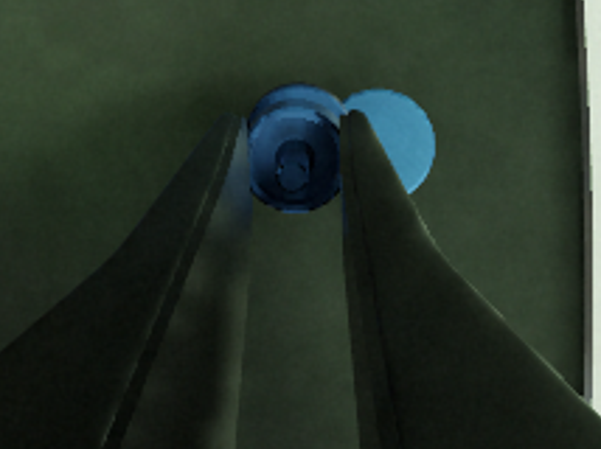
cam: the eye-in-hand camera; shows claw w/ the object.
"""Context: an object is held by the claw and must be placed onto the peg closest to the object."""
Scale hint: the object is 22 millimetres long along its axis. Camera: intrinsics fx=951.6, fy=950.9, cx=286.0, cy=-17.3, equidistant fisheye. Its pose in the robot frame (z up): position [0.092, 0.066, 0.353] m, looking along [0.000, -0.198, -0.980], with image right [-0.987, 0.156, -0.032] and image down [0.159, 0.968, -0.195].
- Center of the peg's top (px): (377, 145)
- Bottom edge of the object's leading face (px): (299, 184)
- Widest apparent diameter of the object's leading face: 106 px
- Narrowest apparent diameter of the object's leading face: 103 px
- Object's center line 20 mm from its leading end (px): (292, 172)
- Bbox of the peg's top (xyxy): [319, 89, 435, 203]
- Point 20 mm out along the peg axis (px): (388, 141)
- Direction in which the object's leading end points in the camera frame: [0.05, -0.07, 1.00]
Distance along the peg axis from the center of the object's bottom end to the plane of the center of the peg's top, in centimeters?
Hard to tell when looking along the axis: roughly 0.10 to 1.50 cm. A look from the side would help.
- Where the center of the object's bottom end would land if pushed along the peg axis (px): (299, 134)
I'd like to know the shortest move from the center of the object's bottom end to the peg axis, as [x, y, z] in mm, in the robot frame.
[-10.4, 3.3, 0.0]
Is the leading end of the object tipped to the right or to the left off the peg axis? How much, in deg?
Right, 1 deg
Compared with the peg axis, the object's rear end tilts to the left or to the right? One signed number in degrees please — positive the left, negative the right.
1
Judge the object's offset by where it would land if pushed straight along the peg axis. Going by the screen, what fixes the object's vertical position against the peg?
Bring it lower
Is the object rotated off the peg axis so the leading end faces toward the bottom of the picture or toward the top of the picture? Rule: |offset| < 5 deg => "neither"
Up
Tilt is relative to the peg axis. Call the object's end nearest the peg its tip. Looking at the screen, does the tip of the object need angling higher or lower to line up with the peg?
Lower
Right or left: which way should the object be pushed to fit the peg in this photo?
It should be pushed to the right.
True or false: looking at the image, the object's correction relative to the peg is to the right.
True
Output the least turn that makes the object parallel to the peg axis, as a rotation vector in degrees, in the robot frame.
[15, -3, 0]
